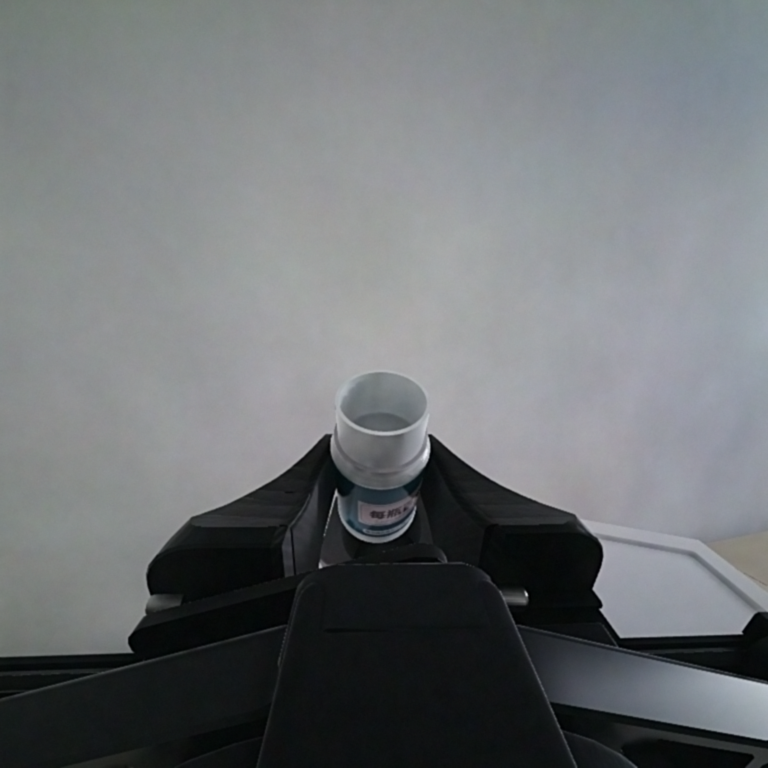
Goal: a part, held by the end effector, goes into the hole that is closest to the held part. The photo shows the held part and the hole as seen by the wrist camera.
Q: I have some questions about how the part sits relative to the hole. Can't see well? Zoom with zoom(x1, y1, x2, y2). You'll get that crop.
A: zoom(210, 310, 510, 610)
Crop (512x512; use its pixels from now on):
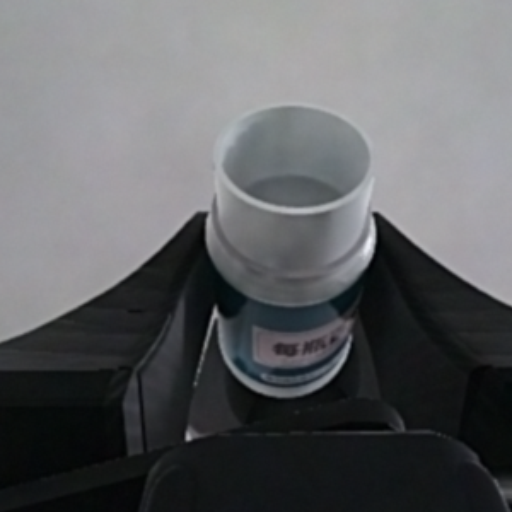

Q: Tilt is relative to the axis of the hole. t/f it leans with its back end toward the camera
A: true

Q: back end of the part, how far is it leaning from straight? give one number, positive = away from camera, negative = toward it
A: -10°

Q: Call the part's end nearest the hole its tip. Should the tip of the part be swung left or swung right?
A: It should be swung right.

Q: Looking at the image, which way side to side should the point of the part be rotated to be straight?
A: Right
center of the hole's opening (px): (292, 367)
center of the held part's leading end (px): (284, 329)
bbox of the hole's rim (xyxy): [223, 309, 361, 443]
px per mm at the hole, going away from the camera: 3.1
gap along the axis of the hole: 19 mm
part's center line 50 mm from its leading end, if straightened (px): (263, 190)
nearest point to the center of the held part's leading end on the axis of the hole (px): (286, 328)
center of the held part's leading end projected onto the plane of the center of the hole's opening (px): (290, 368)
